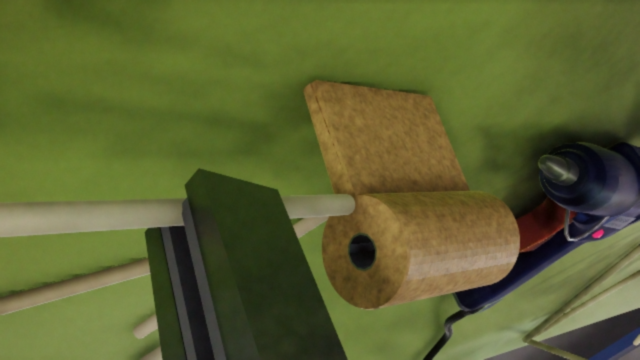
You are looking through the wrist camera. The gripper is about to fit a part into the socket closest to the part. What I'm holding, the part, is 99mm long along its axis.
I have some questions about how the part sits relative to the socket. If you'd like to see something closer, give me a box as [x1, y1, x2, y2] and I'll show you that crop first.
[210, 110, 440, 340]
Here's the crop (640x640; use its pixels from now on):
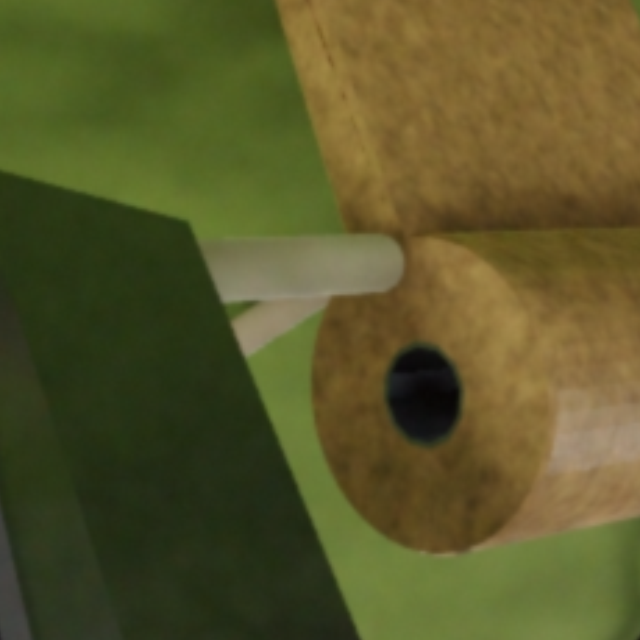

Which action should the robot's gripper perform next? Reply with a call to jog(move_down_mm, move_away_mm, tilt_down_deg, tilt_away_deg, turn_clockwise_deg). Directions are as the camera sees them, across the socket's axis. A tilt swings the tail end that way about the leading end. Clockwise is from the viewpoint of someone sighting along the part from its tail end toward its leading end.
jog(9.8, -1.1, 0, 6, 0)

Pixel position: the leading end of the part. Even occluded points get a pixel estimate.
x=385, y=262

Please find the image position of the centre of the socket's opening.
x=423, y=394

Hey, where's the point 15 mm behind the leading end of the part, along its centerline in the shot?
x=253, y=268

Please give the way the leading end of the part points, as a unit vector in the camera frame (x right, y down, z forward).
[0.62, 0.00, 0.78]

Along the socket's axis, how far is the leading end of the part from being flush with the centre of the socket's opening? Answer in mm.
1.7 mm

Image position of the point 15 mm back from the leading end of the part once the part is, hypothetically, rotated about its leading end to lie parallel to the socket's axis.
x=235, y=269

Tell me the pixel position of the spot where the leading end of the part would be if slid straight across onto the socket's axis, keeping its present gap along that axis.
x=407, y=396

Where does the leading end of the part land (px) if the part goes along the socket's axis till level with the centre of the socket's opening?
x=400, y=262

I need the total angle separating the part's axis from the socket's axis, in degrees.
6°
